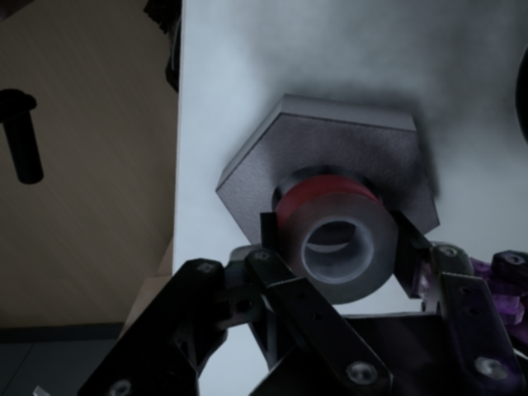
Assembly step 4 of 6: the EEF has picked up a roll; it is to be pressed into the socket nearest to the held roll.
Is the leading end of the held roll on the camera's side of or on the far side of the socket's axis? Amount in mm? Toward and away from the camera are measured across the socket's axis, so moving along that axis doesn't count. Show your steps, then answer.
Leading end at (327, 226), socket at (325, 208)
Gap along the axis ≈ 13.4 mm
Pushed straight in, it lands at (327, 207)
Its miss has a component of 1.0 px towards the camera
Scale that way ≈ 1.51 px/mm
Offset = 1.0 / 1.51 = 0.7 mm
Answer: camera's side, 0.7 mm
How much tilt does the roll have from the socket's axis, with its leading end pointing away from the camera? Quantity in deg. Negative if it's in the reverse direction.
20
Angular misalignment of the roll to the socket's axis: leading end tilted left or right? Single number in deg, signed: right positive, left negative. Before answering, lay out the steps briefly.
Leading end at (327, 226)
20 mm back along its center line: (335, 246)
If it were straight, that would be at (326, 259)
The difference has a component of 8.6 px right
At about 2.41 px/mm, that's 8.6 / 2.41 = 3.6 mm
Its tail end leans asin(3.6 / 20) = 10° that way, so its leading end points left
Answer: -10
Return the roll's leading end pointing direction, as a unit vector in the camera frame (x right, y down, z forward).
[-0.02, -0.34, 0.94]
